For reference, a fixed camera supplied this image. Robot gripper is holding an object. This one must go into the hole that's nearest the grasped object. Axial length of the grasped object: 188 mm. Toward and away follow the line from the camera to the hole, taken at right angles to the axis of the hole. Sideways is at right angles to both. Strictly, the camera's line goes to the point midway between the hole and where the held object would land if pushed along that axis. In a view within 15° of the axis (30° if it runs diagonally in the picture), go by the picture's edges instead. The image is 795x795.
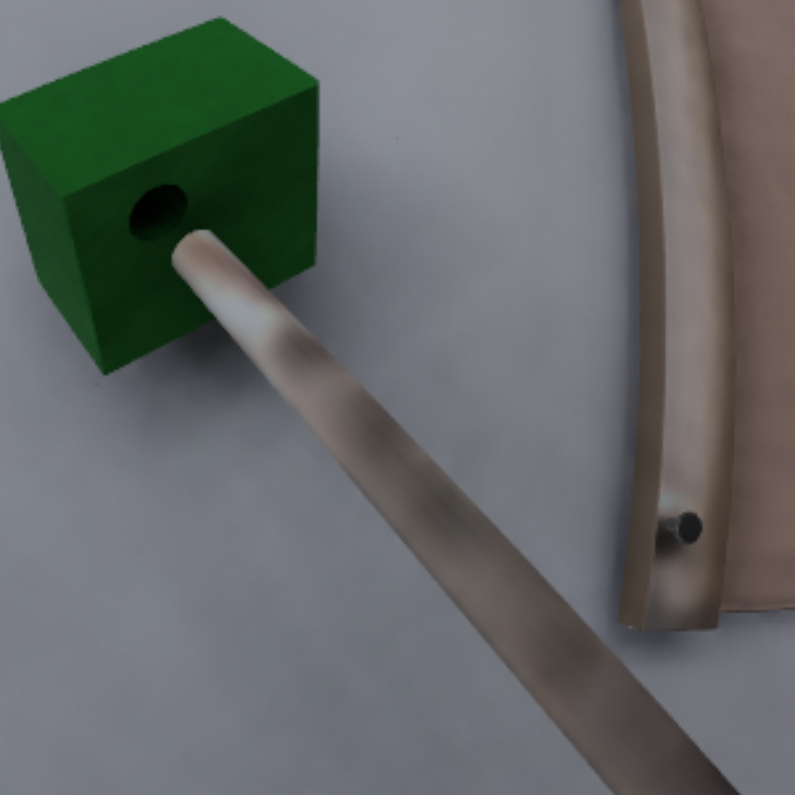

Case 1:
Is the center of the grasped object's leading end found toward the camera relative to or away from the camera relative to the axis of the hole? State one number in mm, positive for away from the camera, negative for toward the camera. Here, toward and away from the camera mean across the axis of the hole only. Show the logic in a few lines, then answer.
Leading end at (194, 250), hole at (158, 213)
Gap along the axis ≈ 5.8 mm
Pushed straight in, it lands at (175, 231)
Its miss has a component of 25.4 px away from the camera
Scale that way ≈ 4.05 px/mm
Offset = 25.4 / 4.05 = 6.3 mm
Final answer: 6.3

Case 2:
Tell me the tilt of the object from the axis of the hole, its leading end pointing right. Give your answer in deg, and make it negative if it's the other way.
1

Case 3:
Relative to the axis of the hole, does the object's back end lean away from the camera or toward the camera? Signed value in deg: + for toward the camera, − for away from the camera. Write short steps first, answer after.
If it were straight, the object would be seen about 50° from end-on
It's seen about 51° from end-on
Its back end leans 51 - 50 = 1° away from the camera, so its leading end points toward the camera
Final answer: -1

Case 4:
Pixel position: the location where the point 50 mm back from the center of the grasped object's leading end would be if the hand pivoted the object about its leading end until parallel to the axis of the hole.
(394, 464)

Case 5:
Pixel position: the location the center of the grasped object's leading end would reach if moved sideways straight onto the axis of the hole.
(176, 232)
